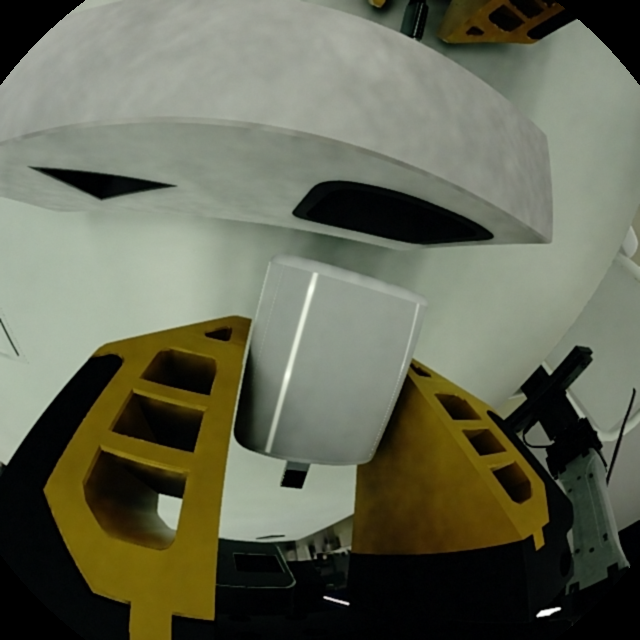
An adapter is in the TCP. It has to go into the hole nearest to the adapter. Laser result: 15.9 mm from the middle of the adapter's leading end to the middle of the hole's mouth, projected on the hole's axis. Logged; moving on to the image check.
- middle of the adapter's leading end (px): [345, 273]
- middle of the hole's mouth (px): [388, 221]
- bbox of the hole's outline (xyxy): [307, 190, 476, 241]
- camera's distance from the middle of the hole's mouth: 7.5 cm
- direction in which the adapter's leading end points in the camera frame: [0.26, -0.95, -0.14]
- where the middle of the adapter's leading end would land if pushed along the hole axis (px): [354, 210]
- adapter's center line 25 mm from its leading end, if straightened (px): [329, 371]
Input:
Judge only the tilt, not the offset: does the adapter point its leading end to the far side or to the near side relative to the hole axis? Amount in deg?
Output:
far side, 1.3°
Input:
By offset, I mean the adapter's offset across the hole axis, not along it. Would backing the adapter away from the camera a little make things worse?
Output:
No
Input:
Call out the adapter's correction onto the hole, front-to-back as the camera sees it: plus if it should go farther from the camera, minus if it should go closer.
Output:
+7 mm
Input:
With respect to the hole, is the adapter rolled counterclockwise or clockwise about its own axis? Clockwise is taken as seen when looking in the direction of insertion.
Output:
counterclockwise
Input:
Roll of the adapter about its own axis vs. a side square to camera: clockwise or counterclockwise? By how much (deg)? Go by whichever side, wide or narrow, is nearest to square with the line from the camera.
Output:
clockwise, 14.5°
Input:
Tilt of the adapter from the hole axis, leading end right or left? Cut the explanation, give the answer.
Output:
right
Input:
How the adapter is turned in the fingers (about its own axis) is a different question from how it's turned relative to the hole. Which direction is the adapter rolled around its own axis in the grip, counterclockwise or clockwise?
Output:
counterclockwise
